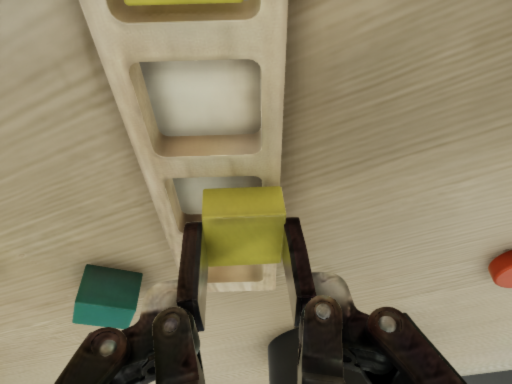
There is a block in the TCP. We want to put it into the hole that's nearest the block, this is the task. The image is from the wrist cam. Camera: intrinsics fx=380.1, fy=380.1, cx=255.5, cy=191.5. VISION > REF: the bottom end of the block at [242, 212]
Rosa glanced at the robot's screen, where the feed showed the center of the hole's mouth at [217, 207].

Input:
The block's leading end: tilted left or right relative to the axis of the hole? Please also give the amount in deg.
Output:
3 degrees left
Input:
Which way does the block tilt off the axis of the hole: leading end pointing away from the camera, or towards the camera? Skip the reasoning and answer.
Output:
Away
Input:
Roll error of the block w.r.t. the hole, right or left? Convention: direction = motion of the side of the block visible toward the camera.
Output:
Right
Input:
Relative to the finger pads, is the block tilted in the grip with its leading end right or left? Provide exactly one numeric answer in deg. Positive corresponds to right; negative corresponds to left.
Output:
0
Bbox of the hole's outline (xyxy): [162, 175, 262, 234]
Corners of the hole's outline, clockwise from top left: [162, 178], [262, 175], [262, 231], [179, 234]
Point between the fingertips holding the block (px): [243, 232]
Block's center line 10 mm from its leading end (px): [243, 230]
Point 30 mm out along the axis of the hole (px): [213, 269]
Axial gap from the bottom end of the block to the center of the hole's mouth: 2.8 mm
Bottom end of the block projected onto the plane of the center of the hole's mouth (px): [242, 207]
